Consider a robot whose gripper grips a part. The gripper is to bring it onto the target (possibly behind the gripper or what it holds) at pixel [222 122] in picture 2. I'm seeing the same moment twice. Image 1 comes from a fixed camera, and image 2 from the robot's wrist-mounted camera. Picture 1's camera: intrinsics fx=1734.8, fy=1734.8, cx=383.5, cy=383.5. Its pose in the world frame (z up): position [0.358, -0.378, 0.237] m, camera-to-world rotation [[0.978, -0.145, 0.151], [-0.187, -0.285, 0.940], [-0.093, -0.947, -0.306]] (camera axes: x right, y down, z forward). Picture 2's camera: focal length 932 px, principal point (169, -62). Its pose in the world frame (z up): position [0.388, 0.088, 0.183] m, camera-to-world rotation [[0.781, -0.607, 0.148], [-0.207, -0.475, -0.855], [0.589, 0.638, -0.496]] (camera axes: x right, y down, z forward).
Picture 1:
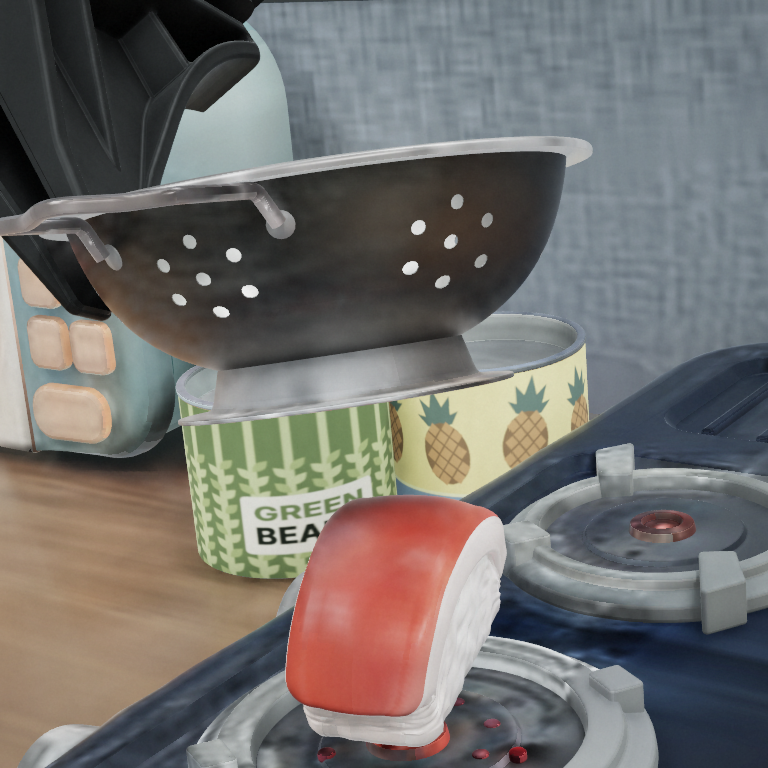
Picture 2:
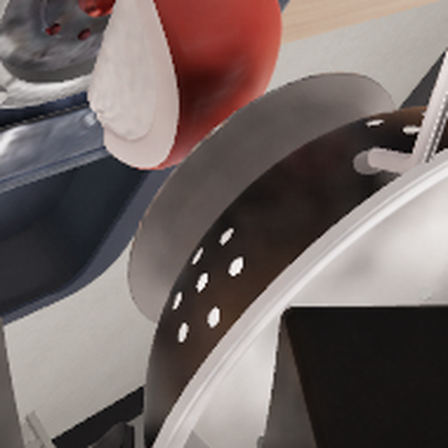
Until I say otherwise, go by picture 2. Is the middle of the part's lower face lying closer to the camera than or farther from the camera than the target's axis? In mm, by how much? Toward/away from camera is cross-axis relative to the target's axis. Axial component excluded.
closer, 6.5 mm
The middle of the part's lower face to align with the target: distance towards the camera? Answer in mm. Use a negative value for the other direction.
-6.5
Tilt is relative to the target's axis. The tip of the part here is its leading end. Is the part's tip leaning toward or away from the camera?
It's leaning away from the camera.
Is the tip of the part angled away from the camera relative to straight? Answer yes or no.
yes
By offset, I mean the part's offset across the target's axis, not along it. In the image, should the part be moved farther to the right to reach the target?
Yes
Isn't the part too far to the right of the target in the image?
No
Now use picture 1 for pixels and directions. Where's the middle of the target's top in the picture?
(383, 515)
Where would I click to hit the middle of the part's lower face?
(346, 401)
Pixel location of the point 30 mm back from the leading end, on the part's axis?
(321, 235)
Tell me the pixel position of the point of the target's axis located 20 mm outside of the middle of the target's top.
(372, 409)
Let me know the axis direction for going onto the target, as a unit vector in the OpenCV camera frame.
[0.09, 0.95, 0.31]
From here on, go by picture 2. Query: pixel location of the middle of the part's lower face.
(269, 203)
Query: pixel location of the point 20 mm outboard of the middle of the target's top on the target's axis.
(286, 199)
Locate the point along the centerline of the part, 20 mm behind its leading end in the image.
(337, 284)
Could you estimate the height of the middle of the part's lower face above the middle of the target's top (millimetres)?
20.1 mm
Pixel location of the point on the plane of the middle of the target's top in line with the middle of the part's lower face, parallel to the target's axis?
(203, 123)
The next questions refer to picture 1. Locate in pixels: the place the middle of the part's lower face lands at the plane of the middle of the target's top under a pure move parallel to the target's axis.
(357, 505)
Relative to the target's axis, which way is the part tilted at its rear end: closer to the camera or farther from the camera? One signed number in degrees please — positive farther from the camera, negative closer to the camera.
16
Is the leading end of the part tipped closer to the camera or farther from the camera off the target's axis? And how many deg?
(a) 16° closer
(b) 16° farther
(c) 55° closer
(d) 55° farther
a
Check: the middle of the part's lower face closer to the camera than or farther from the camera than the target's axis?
farther
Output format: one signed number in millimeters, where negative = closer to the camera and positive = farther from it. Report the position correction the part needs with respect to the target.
-5.7
